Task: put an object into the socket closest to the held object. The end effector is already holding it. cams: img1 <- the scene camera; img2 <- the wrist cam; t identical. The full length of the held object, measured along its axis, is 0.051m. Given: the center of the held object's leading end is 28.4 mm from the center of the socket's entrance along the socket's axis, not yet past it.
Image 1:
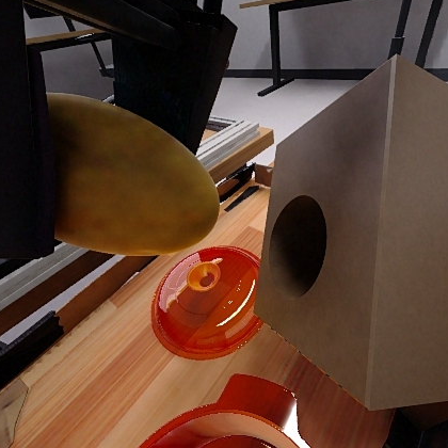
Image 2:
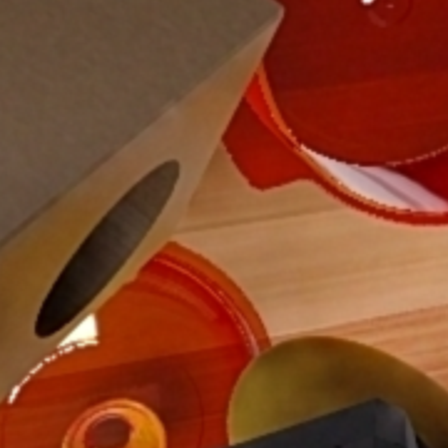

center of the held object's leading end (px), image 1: (215, 220)
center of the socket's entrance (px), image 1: (292, 244)
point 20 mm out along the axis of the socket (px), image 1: (237, 235)
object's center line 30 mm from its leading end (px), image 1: (100, 177)
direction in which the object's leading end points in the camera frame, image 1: [0.85, 0.35, 0.40]
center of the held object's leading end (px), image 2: (251, 364)
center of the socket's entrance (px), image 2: (108, 250)
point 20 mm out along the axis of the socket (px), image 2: (210, 330)
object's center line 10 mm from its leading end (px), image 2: (300, 409)
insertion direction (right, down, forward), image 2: [-0.79, -0.61, 0.07]
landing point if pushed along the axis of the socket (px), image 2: (102, 248)
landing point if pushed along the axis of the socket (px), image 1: (299, 235)

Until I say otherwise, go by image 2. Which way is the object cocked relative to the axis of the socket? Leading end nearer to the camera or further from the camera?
further

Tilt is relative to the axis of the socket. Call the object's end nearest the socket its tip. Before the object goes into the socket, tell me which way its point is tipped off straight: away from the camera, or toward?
Away

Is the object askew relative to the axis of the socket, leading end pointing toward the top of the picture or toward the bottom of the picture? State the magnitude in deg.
up, 4°

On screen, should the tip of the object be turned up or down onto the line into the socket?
down

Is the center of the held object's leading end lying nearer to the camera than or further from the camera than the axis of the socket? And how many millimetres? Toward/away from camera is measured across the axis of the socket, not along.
nearer, 4.7 mm

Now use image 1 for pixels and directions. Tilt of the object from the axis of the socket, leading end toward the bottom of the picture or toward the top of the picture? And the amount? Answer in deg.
down, 10°

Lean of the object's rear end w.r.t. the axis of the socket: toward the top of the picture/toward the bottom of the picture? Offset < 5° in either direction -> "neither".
up

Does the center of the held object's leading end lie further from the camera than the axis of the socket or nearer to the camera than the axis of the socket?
nearer

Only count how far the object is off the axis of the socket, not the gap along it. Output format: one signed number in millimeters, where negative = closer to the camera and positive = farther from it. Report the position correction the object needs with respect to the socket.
3.3
